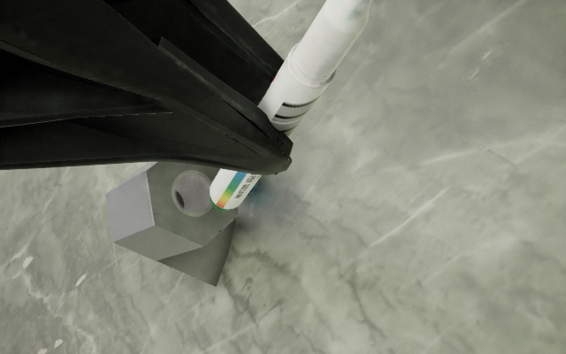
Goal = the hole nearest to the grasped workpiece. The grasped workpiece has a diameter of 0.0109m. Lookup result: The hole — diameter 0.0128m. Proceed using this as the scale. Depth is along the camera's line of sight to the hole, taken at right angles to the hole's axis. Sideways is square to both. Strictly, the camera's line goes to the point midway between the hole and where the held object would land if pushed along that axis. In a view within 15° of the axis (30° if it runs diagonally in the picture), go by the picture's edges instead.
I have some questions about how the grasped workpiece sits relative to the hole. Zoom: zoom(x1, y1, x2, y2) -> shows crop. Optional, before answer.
zoom(110, 130, 300, 320)
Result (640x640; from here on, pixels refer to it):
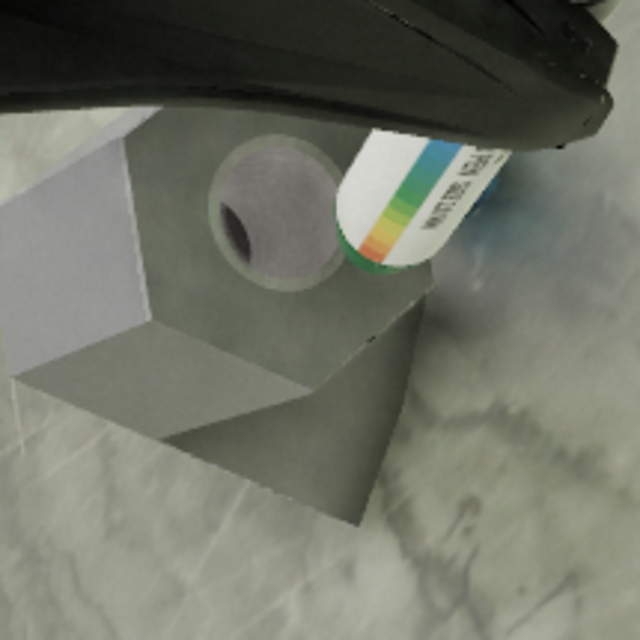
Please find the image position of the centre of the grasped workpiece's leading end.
(380, 230)
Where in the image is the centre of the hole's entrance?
(282, 212)
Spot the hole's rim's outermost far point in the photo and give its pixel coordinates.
(338, 189)
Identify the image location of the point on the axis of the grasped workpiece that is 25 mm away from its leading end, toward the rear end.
(432, 153)
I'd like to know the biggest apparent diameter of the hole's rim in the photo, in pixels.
134 px
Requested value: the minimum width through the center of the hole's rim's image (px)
121 px
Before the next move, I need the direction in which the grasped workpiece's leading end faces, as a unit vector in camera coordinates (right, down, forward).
[-0.25, 0.29, 0.92]
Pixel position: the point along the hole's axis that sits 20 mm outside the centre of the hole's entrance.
(373, 171)
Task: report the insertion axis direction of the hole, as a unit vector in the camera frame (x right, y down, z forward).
[-0.50, 0.20, 0.84]
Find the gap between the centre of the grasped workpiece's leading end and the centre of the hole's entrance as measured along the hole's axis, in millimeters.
7.2 mm
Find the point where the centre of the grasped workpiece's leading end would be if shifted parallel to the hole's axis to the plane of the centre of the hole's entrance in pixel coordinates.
(348, 243)
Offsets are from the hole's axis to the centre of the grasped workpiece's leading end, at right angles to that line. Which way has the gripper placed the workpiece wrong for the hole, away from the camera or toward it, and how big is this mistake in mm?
Away from the camera, 5.1 mm.
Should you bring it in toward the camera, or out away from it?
In toward the camera
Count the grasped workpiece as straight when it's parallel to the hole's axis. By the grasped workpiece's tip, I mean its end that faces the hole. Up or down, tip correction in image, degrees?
Up 11°
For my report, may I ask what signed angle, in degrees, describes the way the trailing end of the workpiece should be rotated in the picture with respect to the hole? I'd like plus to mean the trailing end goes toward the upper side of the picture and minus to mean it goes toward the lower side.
-11°
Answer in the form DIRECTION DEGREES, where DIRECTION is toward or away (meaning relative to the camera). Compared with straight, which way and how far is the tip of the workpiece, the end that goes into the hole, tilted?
away 12
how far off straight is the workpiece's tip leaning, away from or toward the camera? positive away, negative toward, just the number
+12°
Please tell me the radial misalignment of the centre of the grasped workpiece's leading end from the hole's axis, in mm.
7.3 mm
